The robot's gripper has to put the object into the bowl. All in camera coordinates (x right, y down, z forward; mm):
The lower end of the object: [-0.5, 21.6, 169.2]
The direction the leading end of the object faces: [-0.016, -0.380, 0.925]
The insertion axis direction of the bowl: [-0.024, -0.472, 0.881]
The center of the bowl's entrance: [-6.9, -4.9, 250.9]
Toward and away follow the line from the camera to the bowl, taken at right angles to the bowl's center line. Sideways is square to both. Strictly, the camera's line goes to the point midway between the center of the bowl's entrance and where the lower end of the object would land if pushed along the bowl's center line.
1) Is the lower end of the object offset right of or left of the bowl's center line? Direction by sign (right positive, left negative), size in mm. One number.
4.5

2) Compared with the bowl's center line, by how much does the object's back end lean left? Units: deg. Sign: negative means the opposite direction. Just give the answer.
0

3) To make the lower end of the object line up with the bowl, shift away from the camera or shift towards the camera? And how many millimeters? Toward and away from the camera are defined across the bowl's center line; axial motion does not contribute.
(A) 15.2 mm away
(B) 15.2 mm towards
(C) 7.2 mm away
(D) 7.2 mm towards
A

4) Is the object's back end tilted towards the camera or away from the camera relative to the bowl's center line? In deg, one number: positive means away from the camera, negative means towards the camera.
-6
